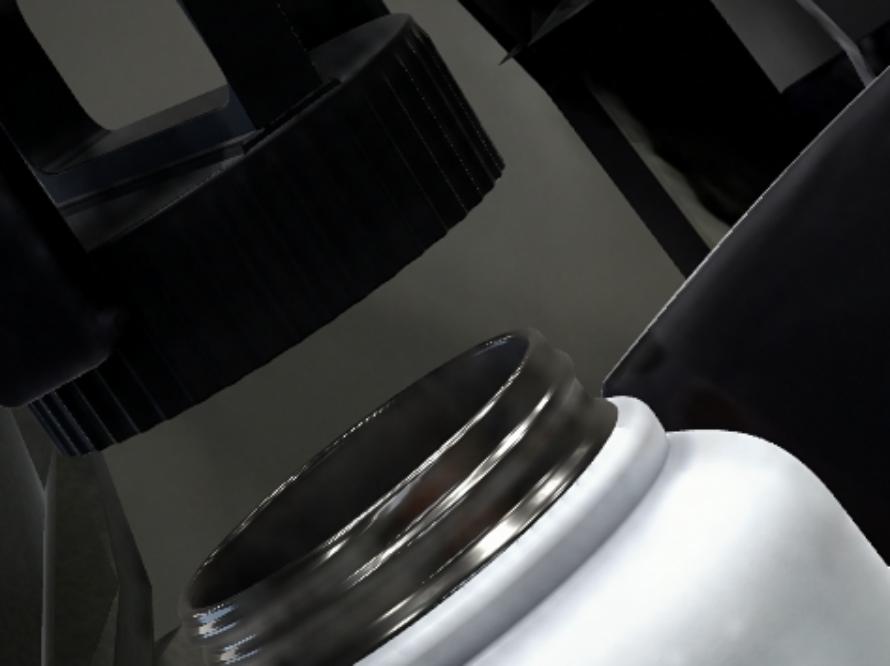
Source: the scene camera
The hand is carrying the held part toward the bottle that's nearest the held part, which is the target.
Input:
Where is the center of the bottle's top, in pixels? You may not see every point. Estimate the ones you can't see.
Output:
(355, 468)
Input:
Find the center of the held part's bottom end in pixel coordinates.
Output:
(283, 308)
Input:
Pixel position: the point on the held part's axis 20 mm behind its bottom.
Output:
(197, 179)
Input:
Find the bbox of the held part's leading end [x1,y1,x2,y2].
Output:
[62, 160, 506, 460]
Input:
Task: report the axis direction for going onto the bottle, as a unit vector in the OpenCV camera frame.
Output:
[0.60, 0.78, 0.18]
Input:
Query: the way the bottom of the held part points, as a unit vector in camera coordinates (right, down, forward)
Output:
[0.54, 0.82, 0.20]
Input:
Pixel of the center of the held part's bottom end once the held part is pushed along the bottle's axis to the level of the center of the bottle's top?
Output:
(372, 420)
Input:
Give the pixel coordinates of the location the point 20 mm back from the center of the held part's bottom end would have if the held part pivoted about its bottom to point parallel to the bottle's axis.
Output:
(187, 186)
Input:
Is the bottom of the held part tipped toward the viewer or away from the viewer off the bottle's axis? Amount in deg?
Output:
Away, 1.0 deg
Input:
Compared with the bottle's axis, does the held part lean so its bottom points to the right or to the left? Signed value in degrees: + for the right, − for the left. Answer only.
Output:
-4.5
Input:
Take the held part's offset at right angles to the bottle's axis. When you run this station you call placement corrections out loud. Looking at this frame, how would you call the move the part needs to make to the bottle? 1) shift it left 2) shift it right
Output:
1
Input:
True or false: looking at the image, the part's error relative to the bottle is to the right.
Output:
True
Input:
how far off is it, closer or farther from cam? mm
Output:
farther, 21.6 mm
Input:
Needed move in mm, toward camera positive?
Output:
21.6 mm
